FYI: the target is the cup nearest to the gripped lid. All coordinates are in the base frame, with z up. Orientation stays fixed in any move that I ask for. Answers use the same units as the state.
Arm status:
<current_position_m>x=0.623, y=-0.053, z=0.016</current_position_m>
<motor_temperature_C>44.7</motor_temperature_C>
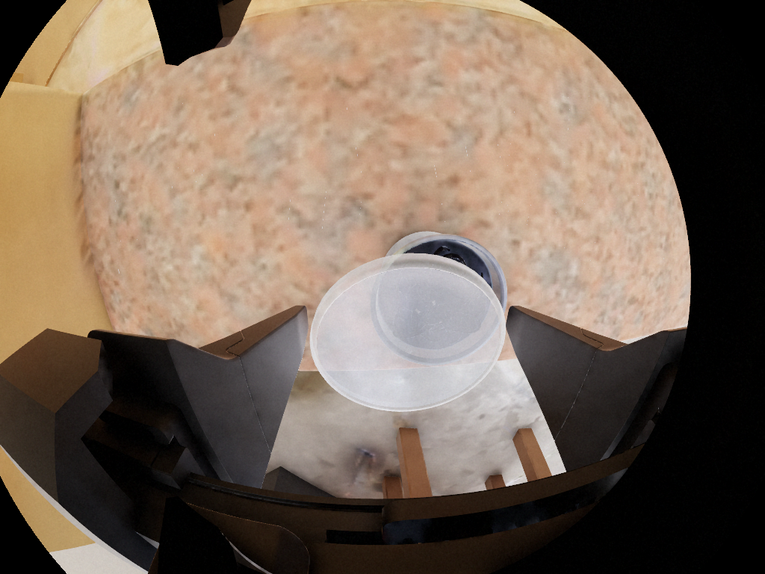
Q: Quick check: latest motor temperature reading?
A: 44.7 C

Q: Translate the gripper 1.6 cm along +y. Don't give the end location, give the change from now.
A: x=0.000, y=0.016, z=0.000
